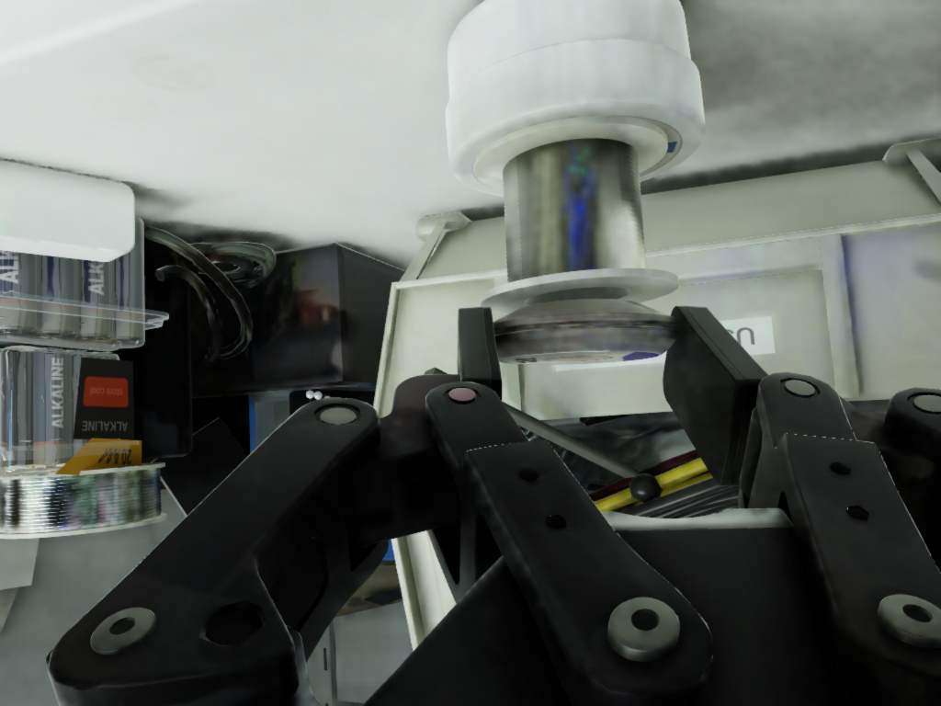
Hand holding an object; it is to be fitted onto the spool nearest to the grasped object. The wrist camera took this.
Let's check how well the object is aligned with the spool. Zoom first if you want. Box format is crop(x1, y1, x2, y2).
crop(370, 70, 730, 430)
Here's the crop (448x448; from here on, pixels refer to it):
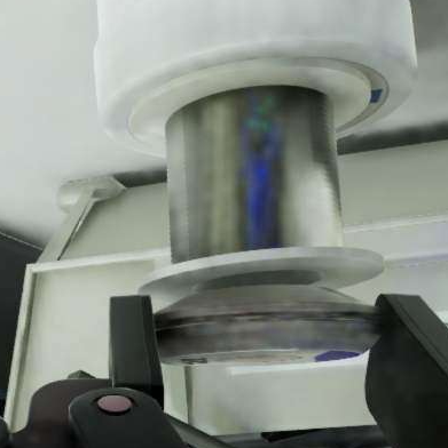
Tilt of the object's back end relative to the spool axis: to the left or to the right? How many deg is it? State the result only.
2° left
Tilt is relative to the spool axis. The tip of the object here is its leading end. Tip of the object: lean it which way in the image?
Left
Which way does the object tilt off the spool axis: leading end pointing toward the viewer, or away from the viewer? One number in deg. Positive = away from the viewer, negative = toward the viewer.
-1
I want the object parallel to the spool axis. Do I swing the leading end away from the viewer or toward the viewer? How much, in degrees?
1° away
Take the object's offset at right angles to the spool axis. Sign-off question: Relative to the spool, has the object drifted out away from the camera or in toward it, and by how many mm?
Out away from the camera, 3 mm
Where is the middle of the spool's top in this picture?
(257, 284)
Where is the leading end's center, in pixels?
(258, 296)
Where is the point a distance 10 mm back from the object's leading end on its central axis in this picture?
(260, 351)
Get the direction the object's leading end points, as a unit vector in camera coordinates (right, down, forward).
[-0.03, -1.00, 0.09]
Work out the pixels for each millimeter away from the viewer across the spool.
0.9
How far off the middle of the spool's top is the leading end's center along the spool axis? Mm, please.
2 mm
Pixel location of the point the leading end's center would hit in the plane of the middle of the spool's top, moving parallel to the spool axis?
(257, 286)
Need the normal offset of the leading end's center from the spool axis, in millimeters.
3
